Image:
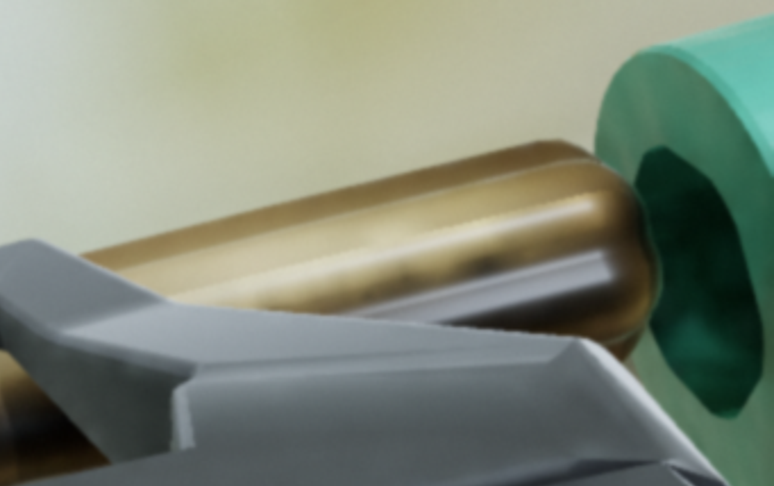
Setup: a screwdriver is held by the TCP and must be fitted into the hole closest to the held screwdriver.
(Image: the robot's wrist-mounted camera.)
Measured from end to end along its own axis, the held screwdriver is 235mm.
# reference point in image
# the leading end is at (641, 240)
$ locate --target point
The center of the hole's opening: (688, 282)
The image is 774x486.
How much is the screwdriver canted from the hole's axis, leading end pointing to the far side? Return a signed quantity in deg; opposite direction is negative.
0

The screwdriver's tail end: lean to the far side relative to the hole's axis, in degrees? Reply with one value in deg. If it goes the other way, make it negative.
0

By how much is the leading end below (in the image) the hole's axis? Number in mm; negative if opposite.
-5

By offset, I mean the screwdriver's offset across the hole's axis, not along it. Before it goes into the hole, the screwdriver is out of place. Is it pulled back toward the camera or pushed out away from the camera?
Pushed out

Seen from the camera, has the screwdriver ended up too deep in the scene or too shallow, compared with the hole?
Too deep

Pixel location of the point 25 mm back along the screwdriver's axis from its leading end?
(368, 307)

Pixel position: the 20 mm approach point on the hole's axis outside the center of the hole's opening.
(460, 337)

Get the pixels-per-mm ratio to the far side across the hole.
4.5

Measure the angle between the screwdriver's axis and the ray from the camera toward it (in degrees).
71

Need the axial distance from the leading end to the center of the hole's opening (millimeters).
2

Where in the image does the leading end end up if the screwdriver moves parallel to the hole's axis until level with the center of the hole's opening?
(664, 234)
